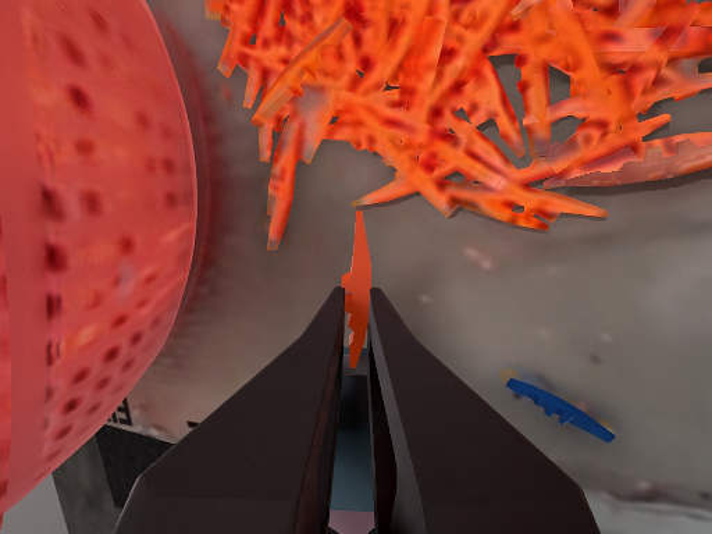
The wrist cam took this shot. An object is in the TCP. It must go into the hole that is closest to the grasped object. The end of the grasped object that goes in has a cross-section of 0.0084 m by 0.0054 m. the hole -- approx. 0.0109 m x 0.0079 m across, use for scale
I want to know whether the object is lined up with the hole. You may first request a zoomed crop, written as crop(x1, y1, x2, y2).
crop(300, 270, 440, 410)
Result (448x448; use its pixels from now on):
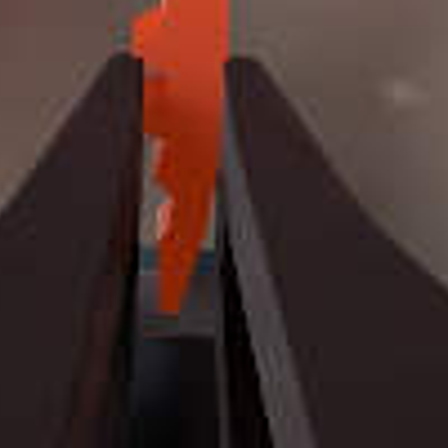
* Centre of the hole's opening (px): [172, 303]
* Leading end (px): [169, 295]
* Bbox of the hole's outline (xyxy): [114, 272, 226, 336]
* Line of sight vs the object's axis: 53°
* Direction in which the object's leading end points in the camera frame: [-0.06, 0.91, 0.40]
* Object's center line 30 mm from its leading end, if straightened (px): [183, 45]
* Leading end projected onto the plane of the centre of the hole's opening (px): [168, 318]
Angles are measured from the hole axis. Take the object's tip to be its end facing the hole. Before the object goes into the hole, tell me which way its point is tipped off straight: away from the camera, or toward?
Toward
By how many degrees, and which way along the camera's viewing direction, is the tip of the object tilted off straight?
9° toward the camera
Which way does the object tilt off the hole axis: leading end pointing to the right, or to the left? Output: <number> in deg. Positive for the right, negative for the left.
0
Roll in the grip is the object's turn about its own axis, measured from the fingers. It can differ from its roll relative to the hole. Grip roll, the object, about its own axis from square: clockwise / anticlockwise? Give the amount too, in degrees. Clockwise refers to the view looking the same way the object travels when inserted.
Anticlockwise, 1°
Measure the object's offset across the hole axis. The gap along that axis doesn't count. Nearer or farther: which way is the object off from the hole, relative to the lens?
Nearer
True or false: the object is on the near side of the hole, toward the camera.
True
